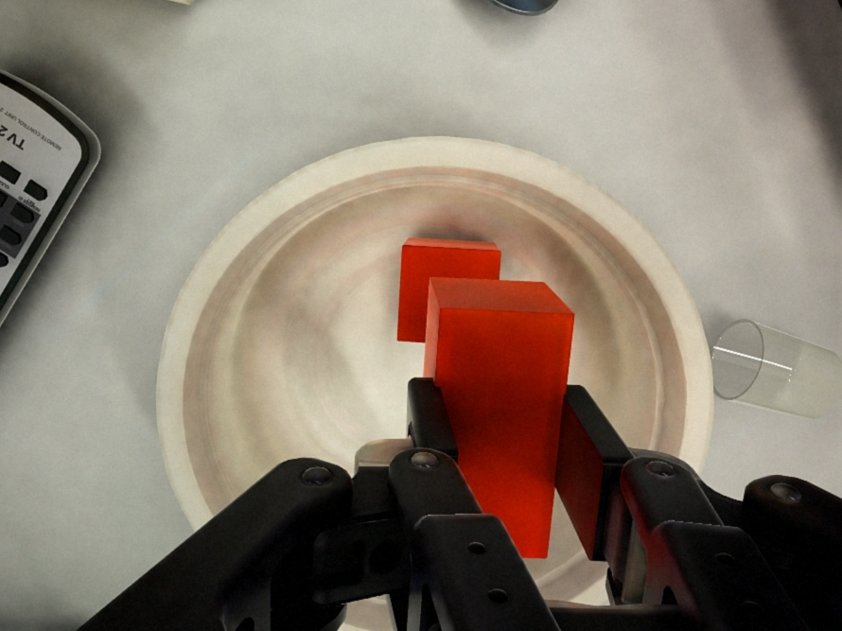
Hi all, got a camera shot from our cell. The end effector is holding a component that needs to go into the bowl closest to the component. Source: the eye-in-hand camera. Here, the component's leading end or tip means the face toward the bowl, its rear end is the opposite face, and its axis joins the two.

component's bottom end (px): (477, 390)
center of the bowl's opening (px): (431, 419)
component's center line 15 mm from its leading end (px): (486, 413)
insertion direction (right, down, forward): [0.03, -0.20, 0.98]
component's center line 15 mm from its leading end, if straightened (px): (485, 412)
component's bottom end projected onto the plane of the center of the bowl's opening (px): (473, 378)
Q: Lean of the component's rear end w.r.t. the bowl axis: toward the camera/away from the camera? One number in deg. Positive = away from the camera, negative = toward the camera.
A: 1
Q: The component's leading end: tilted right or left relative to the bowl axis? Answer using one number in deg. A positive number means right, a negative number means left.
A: -1
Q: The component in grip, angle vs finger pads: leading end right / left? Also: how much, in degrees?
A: 1° right
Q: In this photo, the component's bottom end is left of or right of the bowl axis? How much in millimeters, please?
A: 14.0 mm right
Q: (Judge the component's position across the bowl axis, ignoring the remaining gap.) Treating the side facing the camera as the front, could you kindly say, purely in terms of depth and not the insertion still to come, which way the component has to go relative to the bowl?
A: Toward the back
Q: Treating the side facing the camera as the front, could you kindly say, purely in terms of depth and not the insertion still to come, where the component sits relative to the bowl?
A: In front of it
